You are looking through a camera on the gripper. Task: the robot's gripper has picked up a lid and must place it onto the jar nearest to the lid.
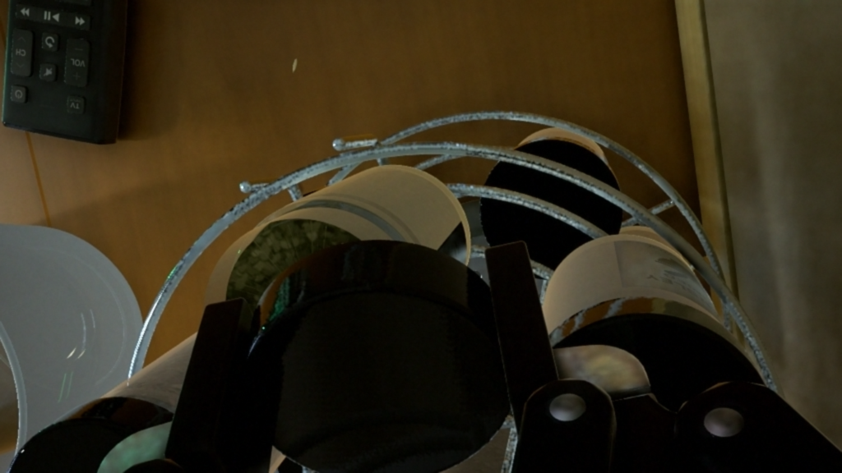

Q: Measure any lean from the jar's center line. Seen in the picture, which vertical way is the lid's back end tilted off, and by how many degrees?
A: Down, 25°
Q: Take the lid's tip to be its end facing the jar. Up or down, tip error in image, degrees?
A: Up 25°
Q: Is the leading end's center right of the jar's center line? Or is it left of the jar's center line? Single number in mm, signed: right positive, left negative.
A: 16
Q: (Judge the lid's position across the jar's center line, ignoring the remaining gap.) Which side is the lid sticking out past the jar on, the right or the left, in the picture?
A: right
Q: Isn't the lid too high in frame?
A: No
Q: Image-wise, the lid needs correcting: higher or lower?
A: Higher
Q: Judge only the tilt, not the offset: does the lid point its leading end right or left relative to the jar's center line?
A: Left
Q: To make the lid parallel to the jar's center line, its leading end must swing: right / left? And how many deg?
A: Right, 10°
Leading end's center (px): [379, 343]
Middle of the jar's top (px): [314, 312]
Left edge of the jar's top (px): [224, 307]
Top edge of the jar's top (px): [312, 218]
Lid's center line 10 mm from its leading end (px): [378, 383]
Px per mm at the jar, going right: 5.0
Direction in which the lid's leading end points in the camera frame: [-0.02, -0.57, 0.82]
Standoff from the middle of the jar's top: 15 mm
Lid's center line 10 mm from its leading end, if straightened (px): [366, 361]
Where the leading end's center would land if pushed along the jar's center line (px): [396, 321]
